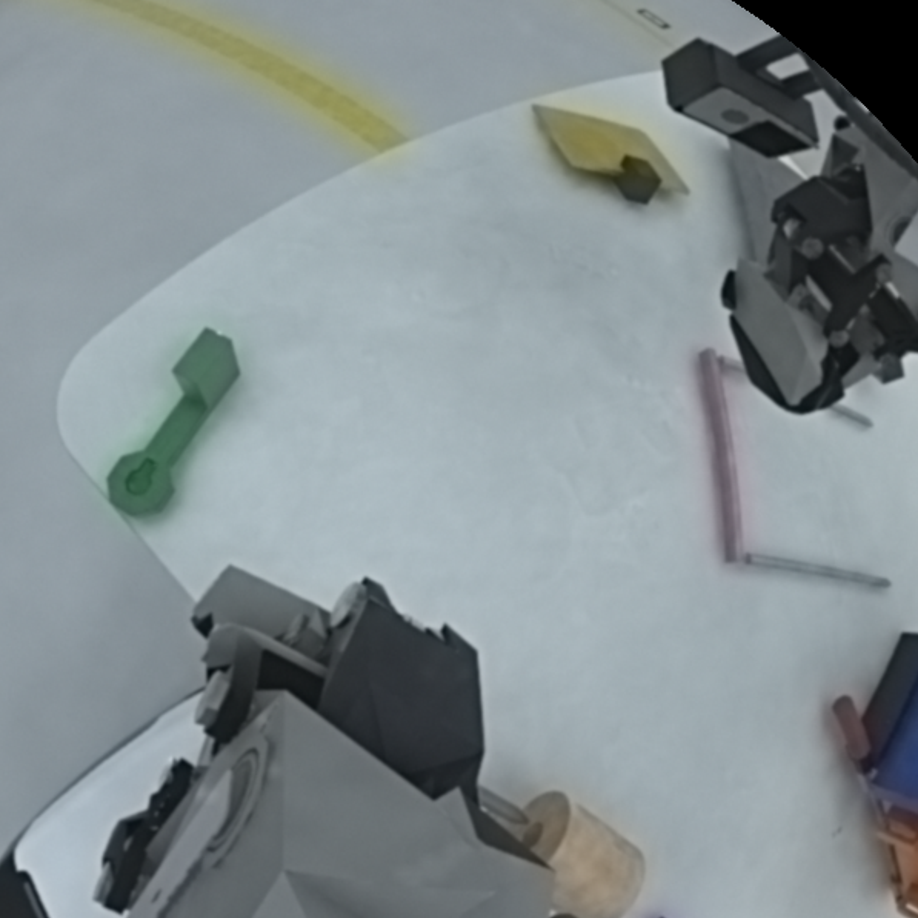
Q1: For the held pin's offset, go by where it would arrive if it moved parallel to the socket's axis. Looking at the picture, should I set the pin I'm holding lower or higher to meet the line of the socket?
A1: lower
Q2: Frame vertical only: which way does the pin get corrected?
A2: Toward the bottom
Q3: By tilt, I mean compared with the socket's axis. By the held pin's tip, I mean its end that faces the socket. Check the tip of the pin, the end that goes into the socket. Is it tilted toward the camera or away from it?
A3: Away from it
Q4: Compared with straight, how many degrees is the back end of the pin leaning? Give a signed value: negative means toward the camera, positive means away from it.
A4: -7°
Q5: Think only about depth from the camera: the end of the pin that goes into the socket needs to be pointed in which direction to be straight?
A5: Toward the camera
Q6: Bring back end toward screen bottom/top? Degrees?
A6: Toward screen top, 3°
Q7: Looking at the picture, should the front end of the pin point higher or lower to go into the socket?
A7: lower
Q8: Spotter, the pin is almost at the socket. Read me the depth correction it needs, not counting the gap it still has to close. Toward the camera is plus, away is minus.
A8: +2.0 mm
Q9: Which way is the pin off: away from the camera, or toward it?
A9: away
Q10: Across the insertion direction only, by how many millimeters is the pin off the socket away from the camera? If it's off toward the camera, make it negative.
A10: +2.0 mm
